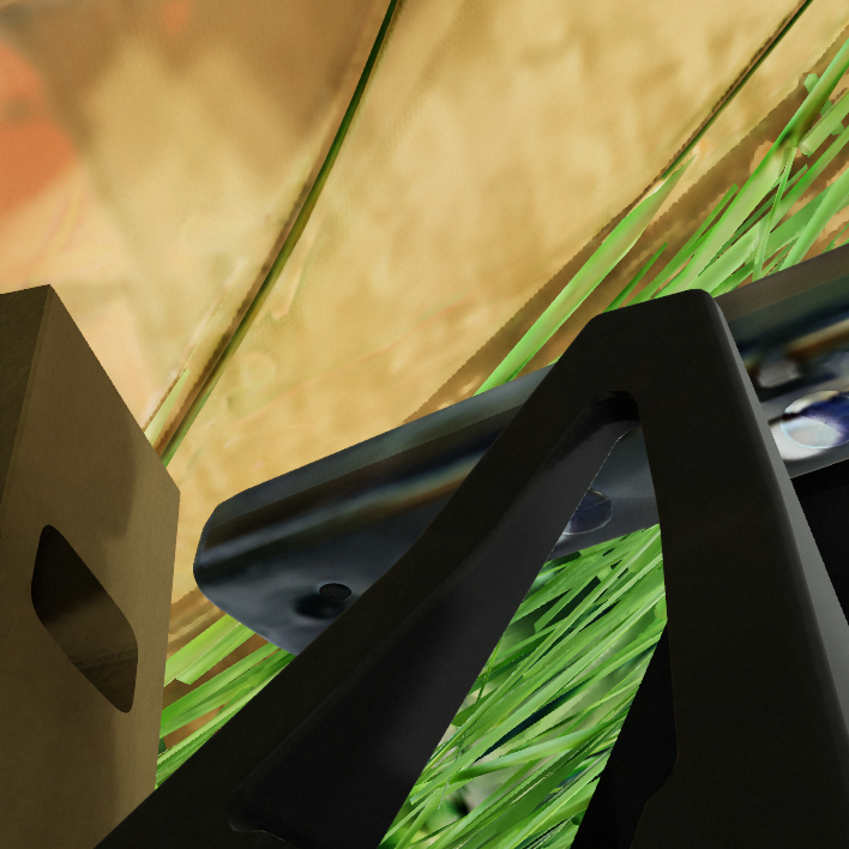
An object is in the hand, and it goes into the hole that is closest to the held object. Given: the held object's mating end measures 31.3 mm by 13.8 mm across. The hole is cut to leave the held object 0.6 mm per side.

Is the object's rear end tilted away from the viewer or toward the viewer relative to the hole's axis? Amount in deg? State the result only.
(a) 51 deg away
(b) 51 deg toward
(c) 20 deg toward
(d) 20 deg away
c
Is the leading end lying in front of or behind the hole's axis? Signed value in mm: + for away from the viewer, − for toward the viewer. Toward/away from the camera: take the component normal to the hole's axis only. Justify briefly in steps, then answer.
Leading end at (234, 591), hole at (89, 624)
Gap along the axis ≈ 21.6 mm
Pushed straight in, it lands at (72, 629)
Its miss has a component of 17.4 px toward the viewer
Scale that way ≈ 3.22 px/mm
Offset = 17.4 / 3.22 = 5.4 mm
So: -5.4
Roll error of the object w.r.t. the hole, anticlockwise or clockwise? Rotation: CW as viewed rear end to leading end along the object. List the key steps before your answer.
Across its leading end, its midline runs from (227, 624) to (242, 560)
Matched to the hole, that would run from (228, 624) to (241, 560)
So it's rolled about 2° clockwise
So: Clockwise
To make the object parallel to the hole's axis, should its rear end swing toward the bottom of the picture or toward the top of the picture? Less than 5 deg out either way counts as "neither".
neither
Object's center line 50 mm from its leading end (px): (573, 493)
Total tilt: 20 deg
